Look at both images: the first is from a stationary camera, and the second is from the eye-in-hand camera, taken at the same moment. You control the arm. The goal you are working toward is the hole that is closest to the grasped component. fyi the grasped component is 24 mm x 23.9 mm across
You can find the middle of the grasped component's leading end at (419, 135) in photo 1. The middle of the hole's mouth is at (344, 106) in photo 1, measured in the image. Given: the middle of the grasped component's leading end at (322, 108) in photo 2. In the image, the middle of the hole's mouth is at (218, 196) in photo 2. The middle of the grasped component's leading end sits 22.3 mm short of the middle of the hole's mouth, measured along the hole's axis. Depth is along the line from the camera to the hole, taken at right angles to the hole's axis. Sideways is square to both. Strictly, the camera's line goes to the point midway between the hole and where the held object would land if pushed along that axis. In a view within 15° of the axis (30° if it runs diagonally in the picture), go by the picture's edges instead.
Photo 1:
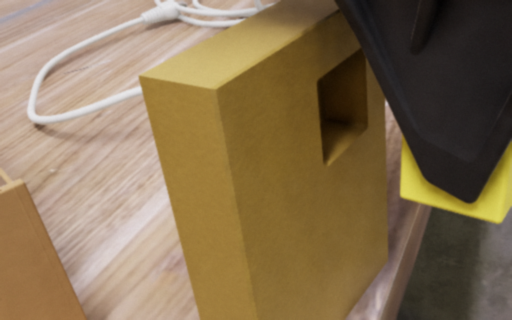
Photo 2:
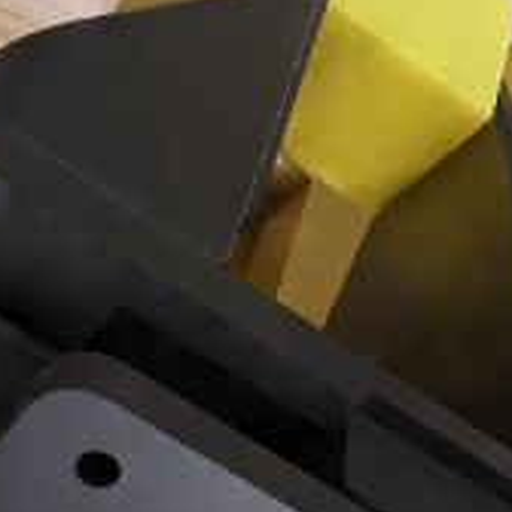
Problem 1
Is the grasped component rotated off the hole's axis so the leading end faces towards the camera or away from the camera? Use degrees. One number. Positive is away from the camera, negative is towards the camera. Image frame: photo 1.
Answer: 0
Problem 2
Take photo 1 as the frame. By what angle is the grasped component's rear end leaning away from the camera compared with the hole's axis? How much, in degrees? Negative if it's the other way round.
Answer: 0
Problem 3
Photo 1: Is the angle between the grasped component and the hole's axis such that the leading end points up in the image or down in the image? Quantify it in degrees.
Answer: Up, 1 degree
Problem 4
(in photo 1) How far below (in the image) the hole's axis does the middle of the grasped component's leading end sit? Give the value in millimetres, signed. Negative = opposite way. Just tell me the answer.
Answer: 3.7
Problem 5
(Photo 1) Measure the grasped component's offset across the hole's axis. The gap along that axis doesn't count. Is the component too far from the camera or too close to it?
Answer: Too close to the camera, by 0.8 mm.
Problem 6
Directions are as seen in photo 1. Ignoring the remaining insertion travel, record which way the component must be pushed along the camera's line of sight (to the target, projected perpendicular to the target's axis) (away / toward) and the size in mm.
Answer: Away, 0.8 mm
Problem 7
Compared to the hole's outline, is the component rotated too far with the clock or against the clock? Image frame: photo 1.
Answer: with
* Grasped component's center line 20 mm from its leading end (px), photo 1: (504, 152)
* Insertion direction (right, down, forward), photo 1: [-0.80, -0.21, 0.56]
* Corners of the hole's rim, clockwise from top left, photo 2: (168, 87), (312, 178), (271, 312), (108, 216)
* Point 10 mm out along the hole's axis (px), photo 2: (253, 160)
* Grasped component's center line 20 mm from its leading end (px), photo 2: (411, 18)
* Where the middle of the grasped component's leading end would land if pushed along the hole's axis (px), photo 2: (238, 191)
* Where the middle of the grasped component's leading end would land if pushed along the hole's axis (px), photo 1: (340, 120)
